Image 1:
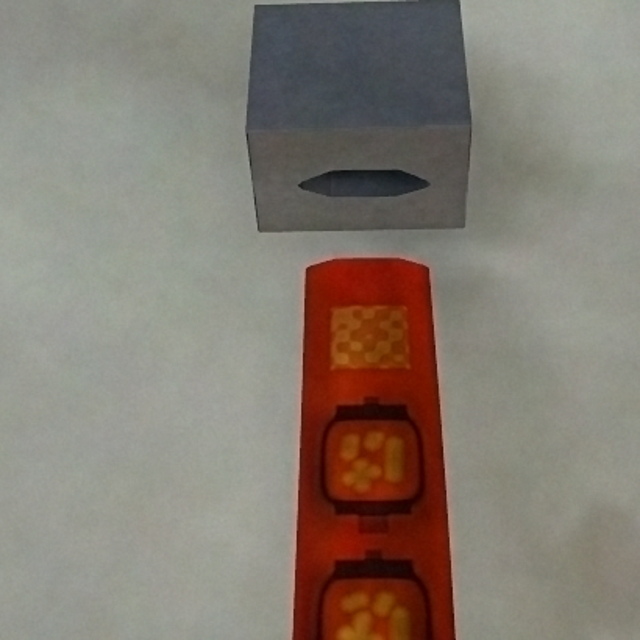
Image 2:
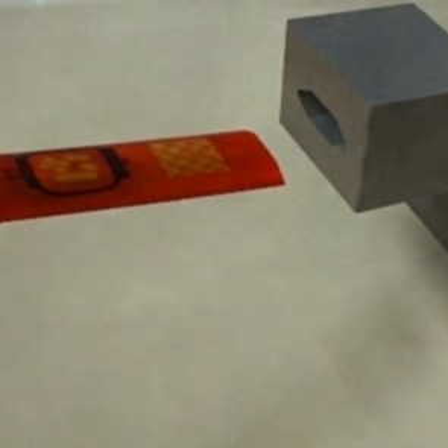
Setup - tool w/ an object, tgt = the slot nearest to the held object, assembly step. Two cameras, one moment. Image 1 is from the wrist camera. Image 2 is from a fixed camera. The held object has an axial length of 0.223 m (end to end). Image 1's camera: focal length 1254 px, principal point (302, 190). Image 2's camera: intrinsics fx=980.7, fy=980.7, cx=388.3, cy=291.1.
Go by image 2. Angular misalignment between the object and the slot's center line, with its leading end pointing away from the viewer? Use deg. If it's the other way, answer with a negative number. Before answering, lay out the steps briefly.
If it were straight, the object would be seen about 68° from end-on
It's seen about 65° from end-on
Its tail end leans 68 - 65 = 3° toward the viewer, so its leading end points away from the viewer
So: +3
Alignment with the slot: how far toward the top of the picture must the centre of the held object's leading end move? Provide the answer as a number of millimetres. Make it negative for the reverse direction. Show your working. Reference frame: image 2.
Leading end at (265, 155), slot at (321, 118)
Gap along the axis ≈ 13.6 mm
Pushed straight in, it lands at (319, 144)
Its miss has a component of 25.6 px toward the bottom of the picture
Scale that way ≈ 4.44 px/mm
Offset = 25.6 / 4.44 = 5.8 mm
So: +5.8
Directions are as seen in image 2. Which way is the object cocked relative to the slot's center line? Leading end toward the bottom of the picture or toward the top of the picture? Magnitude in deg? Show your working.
Leading end at (265, 155)
50 mm back along its center line: (37, 181)
If it were straight, that would be at (38, 200)
The difference has a component of 19.3 px toward the top of the picture
At about 5.09 px/mm, that's 19.3 / 5.09 = 3.8 mm
Its tail end leans asin(3.8 / 50) = 4° that way, so its leading end points toward the bottom of the picture
So: down, 4 degrees
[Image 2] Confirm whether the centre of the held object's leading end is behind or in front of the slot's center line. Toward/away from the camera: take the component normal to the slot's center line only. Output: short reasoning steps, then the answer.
Image 2: leading end at (265, 155), slot at (321, 118)
Image 1: leading end at (367, 265), slot at (364, 183)
Let g be the gap along the axis, d the offset away from image 2's camera, and s the offset downward in image 2
s ≈ 5.8 mm
In image 2 it looks 13.9 mm out along the axis: 0.9 g + 0.43 d - 0.01 s = 13.9
In image 1 it looks 0.2 mm across the axis (right is positive): -0.8 d + 0.59 s = 0.2
Solving: g = 13.6 mm, d = 4.0 mm
So: behind
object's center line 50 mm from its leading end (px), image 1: (371, 505)
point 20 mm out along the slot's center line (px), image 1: (365, 269)
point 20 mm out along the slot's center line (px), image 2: (239, 133)
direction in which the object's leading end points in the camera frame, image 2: [0.84, -0.17, 0.52]
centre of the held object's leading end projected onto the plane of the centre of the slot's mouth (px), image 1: (366, 208)
